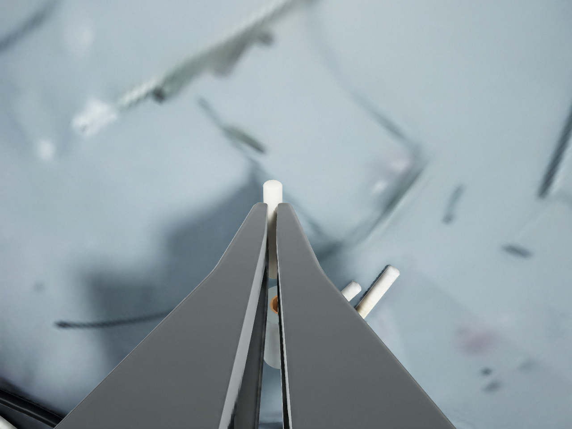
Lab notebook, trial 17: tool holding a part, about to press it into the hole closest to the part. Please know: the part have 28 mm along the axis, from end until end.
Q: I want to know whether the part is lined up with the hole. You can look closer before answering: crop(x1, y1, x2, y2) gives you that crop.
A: crop(140, 140, 380, 380)
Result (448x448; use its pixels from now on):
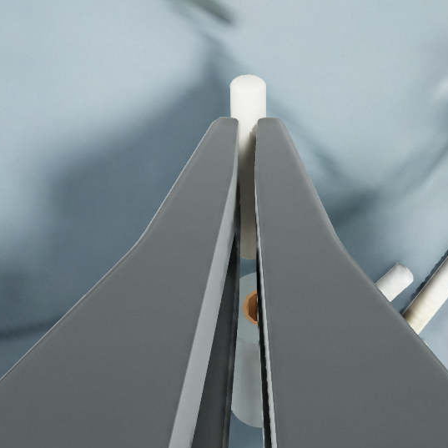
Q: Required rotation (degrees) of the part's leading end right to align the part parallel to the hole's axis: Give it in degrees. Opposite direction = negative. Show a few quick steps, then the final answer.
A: Leading end at (250, 251)
20 mm back along its center line: (248, 134)
If it were straight, that would be at (249, 170)
The difference has a component of 1.7 px left
At about 7.7 px/mm, that's 1.7 / 7.7 = 0.2 mm
Its rear end leans asin(0.2 / 20) = 1° that way, so its leading end points right
=> -1
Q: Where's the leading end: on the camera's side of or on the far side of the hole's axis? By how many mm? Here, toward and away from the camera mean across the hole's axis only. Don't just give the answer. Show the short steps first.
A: Leading end at (250, 251), hole at (263, 307)
Gap along the axis ≈ 22.7 mm
Pushed straight in, it lands at (250, 322)
Its miss has a component of 15.1 px towards the camera
Scale that way ≈ 5.48 px/mm
Offset = 15.1 / 5.48 = 2.8 mm
=> camera's side, 2.8 mm
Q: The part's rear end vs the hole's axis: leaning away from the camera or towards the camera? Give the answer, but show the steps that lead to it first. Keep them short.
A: If it were straight, the part would be seen about 31° from end-on
It's seen about 50° from end-on
Its rear end leans 50 - 31 = 19° away from the camera, so its leading end points towards the camera
=> away
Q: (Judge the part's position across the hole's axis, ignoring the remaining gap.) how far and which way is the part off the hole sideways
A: 2.1 mm left
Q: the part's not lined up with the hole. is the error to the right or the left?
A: to the left
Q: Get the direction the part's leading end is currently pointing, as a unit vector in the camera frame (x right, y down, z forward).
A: [0.00, 0.84, 0.54]
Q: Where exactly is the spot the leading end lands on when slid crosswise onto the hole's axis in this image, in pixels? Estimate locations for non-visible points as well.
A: (264, 235)
